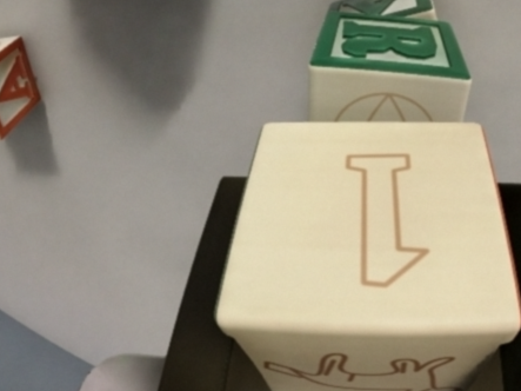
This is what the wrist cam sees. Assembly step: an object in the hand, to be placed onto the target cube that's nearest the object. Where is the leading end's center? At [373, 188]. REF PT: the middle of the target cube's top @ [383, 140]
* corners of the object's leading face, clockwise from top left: [260, 118], [484, 118], [457, 240], [291, 239]

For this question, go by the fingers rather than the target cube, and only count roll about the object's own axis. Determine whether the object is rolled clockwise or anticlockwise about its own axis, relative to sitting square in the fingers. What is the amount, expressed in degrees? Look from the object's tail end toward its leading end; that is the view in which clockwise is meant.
1.3 degrees anticlockwise
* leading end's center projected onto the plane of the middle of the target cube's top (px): [375, 127]

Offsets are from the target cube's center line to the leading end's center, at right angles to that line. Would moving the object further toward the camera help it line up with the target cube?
No

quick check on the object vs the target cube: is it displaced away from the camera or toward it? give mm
toward the camera, 3.0 mm

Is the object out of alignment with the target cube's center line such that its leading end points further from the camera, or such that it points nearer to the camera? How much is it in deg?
7.9 degrees nearer

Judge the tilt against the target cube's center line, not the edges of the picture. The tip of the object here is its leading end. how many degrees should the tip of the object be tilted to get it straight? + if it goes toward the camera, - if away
-7.9°

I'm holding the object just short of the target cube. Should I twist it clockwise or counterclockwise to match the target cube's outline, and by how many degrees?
Clockwise, 5.2 degrees.

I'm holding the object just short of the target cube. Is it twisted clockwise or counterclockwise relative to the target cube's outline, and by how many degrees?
Counterclockwise, 5.2 degrees.
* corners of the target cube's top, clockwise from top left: [307, 63], [474, 77], [444, 204], [308, 193]
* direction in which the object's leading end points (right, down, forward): [0.03, -0.74, 0.68]

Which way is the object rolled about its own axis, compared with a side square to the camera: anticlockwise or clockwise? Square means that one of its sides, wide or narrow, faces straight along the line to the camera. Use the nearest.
anticlockwise
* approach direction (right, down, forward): [0.04, -0.64, 0.77]
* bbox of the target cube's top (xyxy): [307, 63, 474, 204]
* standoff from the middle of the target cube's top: 17.5 mm
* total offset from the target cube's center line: 3.4 mm
